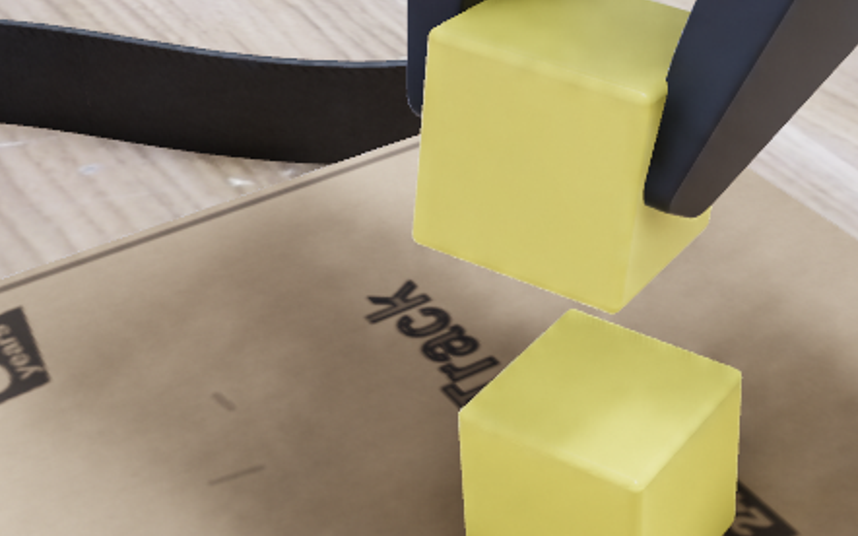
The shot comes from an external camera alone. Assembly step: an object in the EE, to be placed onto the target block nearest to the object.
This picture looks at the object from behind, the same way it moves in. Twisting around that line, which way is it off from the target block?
Counterclockwise.
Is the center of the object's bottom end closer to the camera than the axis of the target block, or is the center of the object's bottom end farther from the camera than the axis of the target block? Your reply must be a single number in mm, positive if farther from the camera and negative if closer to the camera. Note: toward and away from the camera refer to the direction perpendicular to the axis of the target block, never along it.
-1
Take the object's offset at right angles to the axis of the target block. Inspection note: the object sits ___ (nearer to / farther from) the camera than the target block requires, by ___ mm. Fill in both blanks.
Nearer to, 1 mm
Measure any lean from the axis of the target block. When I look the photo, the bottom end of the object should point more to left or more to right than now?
right
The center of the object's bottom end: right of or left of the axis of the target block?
Left
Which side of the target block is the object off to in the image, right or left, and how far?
Left, 4 mm
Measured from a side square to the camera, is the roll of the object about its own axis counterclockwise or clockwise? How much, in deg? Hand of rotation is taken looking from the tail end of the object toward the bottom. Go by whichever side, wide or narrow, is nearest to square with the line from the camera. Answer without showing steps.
24 deg clockwise
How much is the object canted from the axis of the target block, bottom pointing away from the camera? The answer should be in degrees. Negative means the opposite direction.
-5
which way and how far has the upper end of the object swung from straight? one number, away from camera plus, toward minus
+5°
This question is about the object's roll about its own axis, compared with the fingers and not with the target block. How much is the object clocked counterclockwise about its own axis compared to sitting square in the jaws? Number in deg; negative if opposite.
6
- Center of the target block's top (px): (601, 389)
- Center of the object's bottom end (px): (563, 235)
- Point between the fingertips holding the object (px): (570, 172)
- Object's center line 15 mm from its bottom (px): (579, 114)
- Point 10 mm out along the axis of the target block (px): (601, 322)
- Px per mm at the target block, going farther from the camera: 5.2
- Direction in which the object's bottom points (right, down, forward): [-0.11, 0.87, 0.47]
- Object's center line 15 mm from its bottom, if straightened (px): (561, 119)
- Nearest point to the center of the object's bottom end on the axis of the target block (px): (600, 231)
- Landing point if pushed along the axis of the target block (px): (566, 393)
